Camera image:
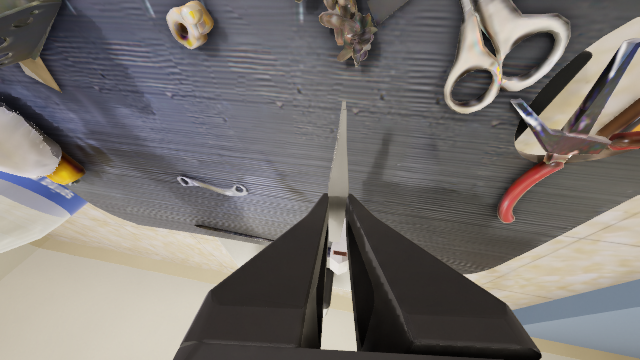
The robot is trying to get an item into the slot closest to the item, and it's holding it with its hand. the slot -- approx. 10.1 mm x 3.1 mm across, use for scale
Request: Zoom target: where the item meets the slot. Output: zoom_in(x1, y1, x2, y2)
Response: zoom_in(270, 180, 370, 280)
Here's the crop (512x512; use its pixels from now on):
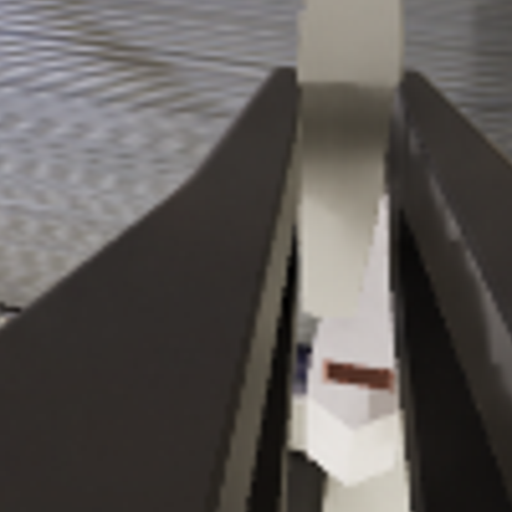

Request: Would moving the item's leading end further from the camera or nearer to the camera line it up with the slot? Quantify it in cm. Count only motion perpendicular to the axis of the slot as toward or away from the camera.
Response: nearer, 0.28 cm

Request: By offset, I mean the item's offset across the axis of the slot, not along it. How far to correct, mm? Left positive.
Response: -4.9 mm

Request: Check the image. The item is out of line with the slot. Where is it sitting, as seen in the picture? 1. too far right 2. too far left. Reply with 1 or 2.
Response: 2

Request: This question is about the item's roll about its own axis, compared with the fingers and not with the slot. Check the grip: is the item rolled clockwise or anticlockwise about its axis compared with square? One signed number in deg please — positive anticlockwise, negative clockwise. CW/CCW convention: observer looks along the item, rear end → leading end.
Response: 0

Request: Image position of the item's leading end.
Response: x=330, y=311

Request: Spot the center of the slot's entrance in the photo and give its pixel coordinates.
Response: x=357, y=375

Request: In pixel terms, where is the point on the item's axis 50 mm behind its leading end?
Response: x=341, y=147

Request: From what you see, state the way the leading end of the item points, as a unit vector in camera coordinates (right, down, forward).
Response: [0.03, 0.62, 0.78]

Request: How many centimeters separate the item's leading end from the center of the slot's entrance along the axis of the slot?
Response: 1.61 cm

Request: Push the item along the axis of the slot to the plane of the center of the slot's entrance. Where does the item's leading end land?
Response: x=328, y=355
